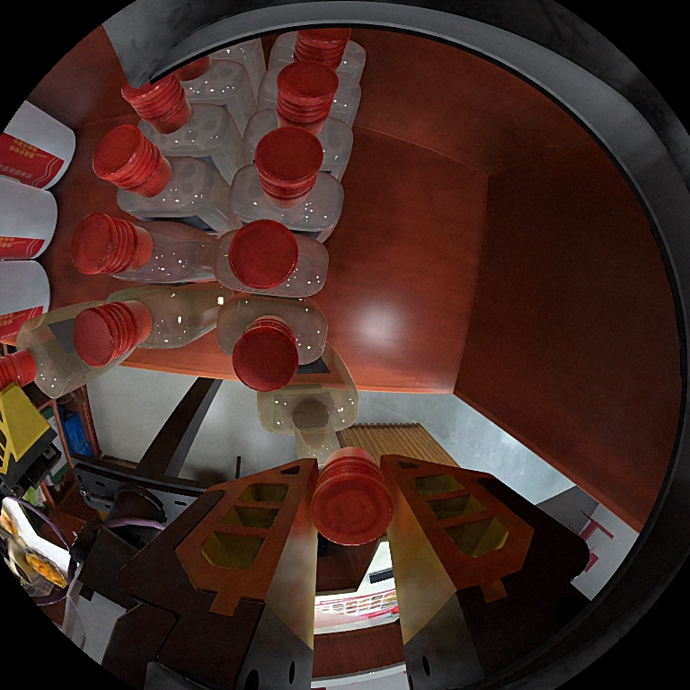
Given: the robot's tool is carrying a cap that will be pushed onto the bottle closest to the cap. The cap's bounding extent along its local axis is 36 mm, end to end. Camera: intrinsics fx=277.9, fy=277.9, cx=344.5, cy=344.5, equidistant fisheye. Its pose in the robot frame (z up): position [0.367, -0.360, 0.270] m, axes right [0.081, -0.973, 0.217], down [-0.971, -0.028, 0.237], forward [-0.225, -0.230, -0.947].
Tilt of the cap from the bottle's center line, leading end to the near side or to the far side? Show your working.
If it were straight, the cap would be seen about 42° from end-on
It's seen about 19° from end-on
Its back end leans 42 - 19 = 23° to the near side, so its leading end points to the far side
Answer: far side
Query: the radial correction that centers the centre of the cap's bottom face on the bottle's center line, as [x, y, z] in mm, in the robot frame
[1.3, 10.5, 0.0]
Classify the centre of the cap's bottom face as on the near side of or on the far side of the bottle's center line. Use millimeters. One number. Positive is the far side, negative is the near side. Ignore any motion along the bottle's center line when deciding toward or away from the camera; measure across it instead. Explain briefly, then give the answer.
Leading end at (350, 471), bottle at (319, 451)
Gap along the axis ≈ 12.8 mm
Pushed straight on, it lands at (343, 453)
Its miss has a component of 8.0 px to the far side
Scale that way ≈ 1.86 px/mm
Offset = 8.0 / 1.86 = 4.3 mm
Answer: 4.3
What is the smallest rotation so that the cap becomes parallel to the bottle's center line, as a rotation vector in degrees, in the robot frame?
[14, -20, 0]
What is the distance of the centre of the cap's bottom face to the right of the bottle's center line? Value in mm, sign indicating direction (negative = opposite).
9.7
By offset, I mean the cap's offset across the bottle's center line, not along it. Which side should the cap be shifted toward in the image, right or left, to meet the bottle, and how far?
Left, 9.7 mm
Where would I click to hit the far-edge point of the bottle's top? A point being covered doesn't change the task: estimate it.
(324, 467)
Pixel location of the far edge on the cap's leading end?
(356, 494)
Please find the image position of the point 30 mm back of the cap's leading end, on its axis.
(351, 504)
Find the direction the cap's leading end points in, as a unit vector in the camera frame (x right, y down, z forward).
[0.01, 0.12, 0.99]
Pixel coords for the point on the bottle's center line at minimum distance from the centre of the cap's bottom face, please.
(323, 470)
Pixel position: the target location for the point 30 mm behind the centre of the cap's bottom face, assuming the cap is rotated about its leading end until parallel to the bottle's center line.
(373, 529)
